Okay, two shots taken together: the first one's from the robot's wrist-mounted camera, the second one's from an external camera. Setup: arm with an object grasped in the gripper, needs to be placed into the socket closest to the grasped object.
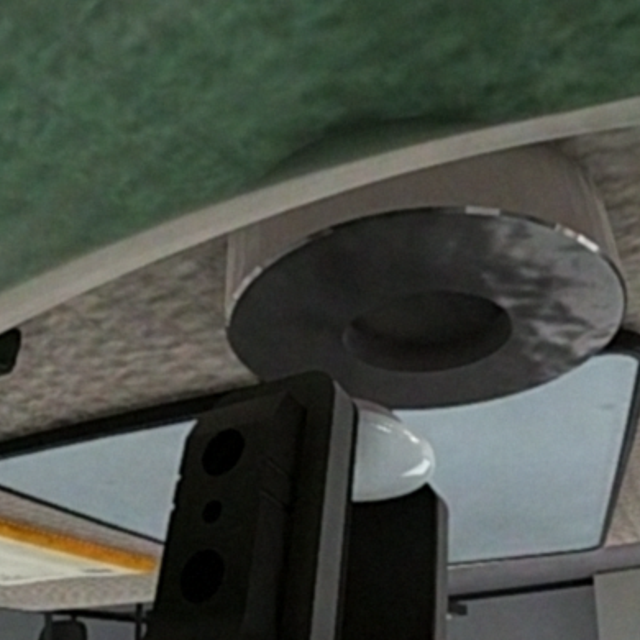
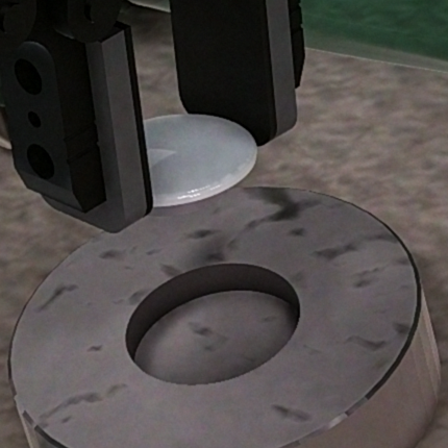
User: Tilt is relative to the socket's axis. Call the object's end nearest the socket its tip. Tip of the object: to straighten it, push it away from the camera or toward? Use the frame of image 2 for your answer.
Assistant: Away

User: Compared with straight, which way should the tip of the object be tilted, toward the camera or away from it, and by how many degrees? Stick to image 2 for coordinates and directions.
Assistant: Away from the camera, 10°

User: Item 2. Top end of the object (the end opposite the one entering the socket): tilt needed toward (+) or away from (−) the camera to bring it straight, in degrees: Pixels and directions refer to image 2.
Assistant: 10°

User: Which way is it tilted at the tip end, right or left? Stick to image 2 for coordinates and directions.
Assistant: left

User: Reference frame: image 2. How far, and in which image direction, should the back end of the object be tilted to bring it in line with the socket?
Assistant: 7° to the left

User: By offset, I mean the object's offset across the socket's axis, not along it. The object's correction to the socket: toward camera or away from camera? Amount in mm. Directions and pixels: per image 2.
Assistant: Toward camera, 15.5 mm.

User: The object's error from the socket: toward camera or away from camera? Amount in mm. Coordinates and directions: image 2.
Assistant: Away from camera, 15.5 mm.
